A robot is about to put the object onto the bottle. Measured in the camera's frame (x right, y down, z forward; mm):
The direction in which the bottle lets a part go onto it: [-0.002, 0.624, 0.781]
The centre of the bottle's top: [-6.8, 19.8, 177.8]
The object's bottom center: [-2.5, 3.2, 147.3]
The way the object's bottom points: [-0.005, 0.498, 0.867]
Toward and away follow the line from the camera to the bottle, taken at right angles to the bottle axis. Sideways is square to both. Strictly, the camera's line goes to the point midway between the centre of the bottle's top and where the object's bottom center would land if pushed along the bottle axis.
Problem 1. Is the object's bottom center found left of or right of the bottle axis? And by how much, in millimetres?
right, 4.0 mm
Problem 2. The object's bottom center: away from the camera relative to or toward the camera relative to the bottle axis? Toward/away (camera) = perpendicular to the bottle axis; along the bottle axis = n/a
toward
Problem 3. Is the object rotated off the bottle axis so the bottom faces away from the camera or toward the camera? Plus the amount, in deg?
away, 9°
